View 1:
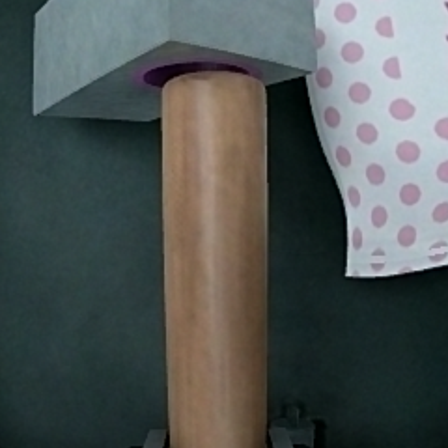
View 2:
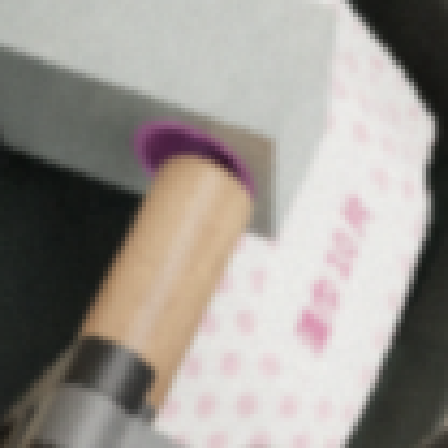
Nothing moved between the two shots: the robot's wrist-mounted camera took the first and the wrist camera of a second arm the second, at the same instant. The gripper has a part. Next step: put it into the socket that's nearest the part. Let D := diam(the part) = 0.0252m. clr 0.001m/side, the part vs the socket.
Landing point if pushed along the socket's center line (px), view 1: (213, 73)
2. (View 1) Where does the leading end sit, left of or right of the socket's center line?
Right
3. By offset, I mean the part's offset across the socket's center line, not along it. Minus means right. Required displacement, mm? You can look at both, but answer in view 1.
4.2 mm
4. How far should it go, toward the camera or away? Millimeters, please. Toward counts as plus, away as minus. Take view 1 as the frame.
-3.0 mm
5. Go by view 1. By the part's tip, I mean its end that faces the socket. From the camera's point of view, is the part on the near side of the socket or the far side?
The near side.
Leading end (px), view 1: (213, 83)
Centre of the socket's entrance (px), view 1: (196, 77)
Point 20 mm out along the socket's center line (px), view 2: (160, 237)
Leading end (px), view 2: (208, 187)
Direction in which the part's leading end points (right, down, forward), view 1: [-0.01, -0.98, -0.18]
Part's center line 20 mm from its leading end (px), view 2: (175, 255)
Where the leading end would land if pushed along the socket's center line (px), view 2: (212, 178)
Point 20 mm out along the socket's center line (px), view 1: (198, 154)
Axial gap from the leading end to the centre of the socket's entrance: 2.5 mm
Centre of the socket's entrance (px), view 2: (193, 168)
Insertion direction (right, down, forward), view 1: [-0.02, -0.98, -0.20]
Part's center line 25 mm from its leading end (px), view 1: (214, 182)
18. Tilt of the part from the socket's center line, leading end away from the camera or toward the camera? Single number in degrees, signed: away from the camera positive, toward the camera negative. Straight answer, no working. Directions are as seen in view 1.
1
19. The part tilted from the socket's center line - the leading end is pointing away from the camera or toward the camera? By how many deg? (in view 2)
Away, 1 degree
